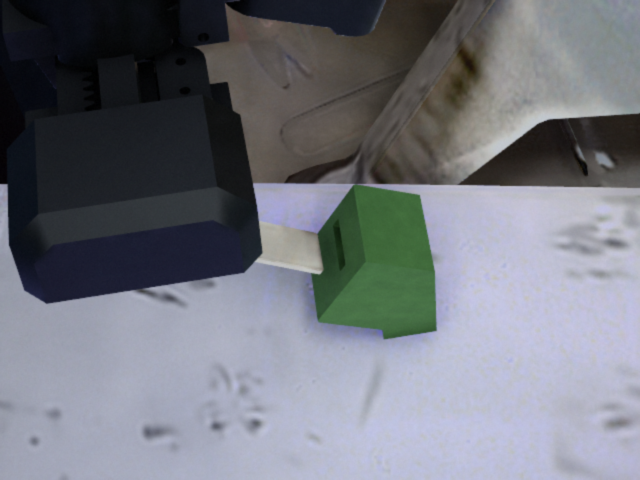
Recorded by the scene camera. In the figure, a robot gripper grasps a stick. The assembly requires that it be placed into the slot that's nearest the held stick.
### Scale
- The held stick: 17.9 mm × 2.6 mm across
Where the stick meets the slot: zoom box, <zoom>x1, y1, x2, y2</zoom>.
<zoom>250, 190, 370, 310</zoom>
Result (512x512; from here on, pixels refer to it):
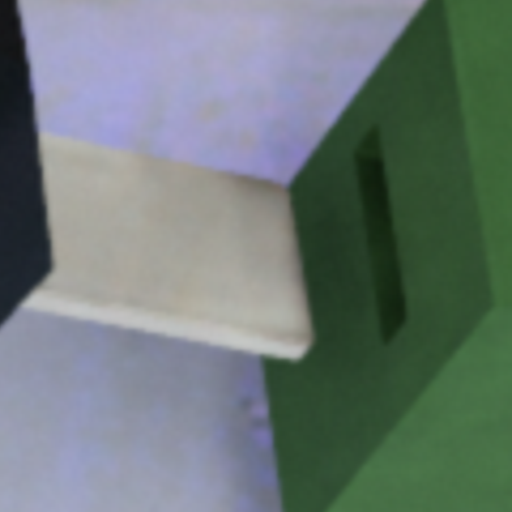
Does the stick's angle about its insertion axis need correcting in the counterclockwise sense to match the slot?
No.
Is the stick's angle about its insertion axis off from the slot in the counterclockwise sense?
Yes.
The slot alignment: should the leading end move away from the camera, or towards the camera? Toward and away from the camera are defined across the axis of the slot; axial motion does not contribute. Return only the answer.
towards
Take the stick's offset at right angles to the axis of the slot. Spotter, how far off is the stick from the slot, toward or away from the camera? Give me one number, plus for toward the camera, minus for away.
-3.1 mm
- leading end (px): (297, 272)
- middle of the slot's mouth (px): (380, 233)
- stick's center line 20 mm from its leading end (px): (83, 229)
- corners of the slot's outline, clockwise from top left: (377, 120), (407, 318), (383, 349), (353, 151)
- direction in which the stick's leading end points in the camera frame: [0.89, 0.18, 0.42]
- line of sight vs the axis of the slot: 66 degrees
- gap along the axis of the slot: 5.7 mm
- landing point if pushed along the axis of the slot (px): (358, 281)
